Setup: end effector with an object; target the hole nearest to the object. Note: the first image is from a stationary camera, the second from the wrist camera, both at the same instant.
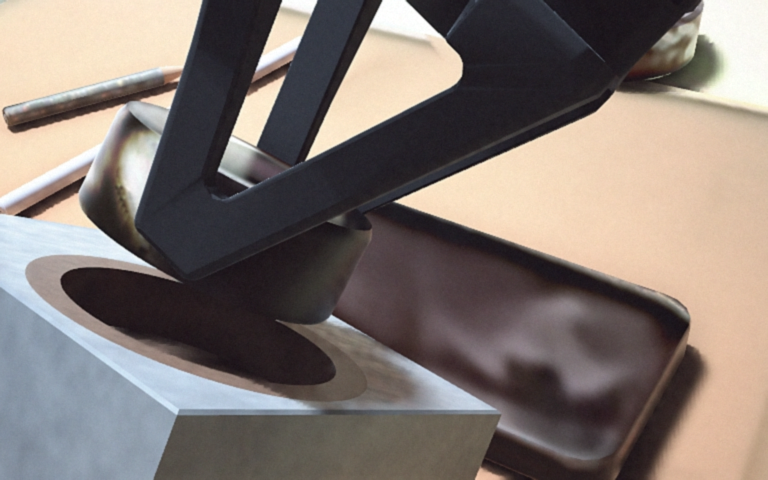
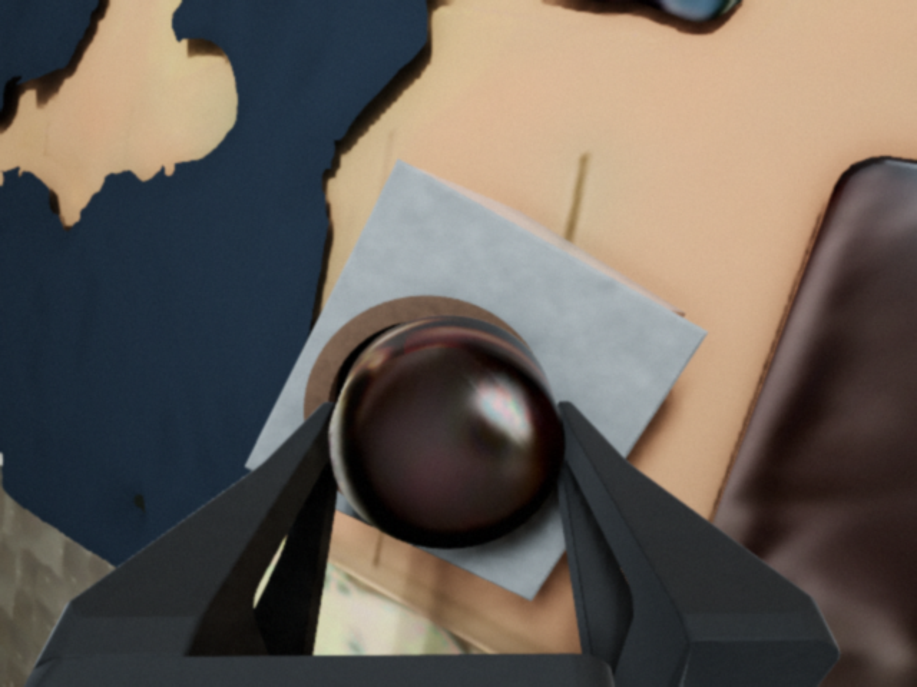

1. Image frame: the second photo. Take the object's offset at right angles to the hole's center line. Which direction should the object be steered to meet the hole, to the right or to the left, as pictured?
It should be steered to the left.
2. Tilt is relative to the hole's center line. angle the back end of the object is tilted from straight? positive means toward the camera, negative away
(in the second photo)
-7°
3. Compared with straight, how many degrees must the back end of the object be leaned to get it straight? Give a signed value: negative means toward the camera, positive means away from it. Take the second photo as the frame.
-7°
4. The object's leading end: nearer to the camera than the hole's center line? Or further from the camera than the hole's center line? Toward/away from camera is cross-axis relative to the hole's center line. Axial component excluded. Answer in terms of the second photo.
Nearer
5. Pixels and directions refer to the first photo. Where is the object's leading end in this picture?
(206, 255)
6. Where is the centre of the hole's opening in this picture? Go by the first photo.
(201, 322)
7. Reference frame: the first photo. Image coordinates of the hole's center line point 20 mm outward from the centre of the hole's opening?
(237, 225)
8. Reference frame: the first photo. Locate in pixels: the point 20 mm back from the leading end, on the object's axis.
(252, 164)
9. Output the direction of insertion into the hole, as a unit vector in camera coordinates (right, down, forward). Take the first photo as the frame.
[-0.36, 0.92, 0.13]
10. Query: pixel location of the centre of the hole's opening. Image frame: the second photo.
(427, 417)
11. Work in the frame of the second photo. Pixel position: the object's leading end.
(447, 413)
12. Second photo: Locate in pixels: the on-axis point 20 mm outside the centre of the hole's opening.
(424, 447)
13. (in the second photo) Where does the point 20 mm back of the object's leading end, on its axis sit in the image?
(446, 455)
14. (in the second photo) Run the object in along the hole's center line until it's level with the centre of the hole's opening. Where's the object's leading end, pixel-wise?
(447, 398)
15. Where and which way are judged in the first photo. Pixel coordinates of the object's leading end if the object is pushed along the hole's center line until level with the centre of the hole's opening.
(186, 308)
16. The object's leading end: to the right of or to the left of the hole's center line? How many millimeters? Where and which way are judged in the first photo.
Left, 4 mm
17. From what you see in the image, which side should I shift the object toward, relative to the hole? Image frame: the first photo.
The right
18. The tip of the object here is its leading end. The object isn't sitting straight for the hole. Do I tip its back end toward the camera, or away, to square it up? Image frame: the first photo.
Away
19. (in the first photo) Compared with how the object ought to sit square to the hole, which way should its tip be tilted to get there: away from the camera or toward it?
Toward it
